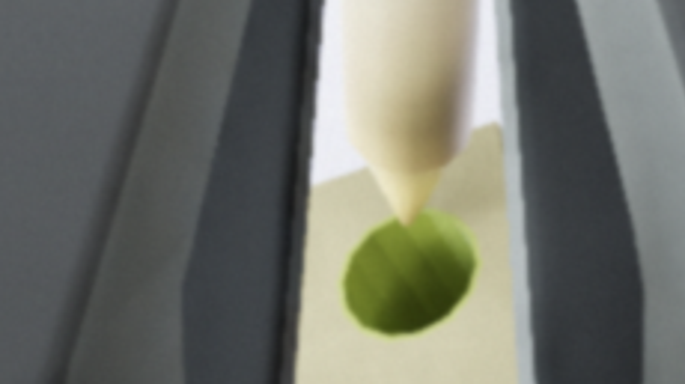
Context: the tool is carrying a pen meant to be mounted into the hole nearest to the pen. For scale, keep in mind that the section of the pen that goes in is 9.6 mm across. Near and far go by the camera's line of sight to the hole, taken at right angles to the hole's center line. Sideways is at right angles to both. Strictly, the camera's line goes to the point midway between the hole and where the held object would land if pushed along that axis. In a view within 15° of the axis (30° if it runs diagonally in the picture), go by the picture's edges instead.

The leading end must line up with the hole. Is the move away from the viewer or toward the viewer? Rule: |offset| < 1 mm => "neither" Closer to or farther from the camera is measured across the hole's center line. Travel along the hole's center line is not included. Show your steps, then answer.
Leading end at [407, 219], hole at [408, 273]
Gap along the axis ≈ 1.2 mm
Pushed straight in, it lands at [412, 227]
Its miss has a component of 36.0 px away from the viewer
Scale that way ≈ 10.14 px/mm
Offset = 36.0 / 10.14 = 3.6 mm
Answer: toward
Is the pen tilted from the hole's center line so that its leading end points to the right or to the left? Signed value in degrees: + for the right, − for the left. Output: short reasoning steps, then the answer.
Leading end at [407, 219]
20 mm back along its center line: [409, 65]
If it were straight, that would be at [311, 77]
The difference has a component of 87.2 px to the right
At about 14.1 px/mm, that's 87.2 / 14.1 = 6.2 mm
Its rear end leans asin(6.2 / 20) = 18° that way, so its leading end points to the left
Answer: -18
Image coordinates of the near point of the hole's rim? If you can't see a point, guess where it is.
[441, 321]
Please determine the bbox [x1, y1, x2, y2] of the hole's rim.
[343, 214, 475, 334]
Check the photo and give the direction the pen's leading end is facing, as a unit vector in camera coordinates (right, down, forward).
[-0.09, 0.59, 0.80]
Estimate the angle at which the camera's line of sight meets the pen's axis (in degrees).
33
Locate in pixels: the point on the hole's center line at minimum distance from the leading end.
[403, 266]
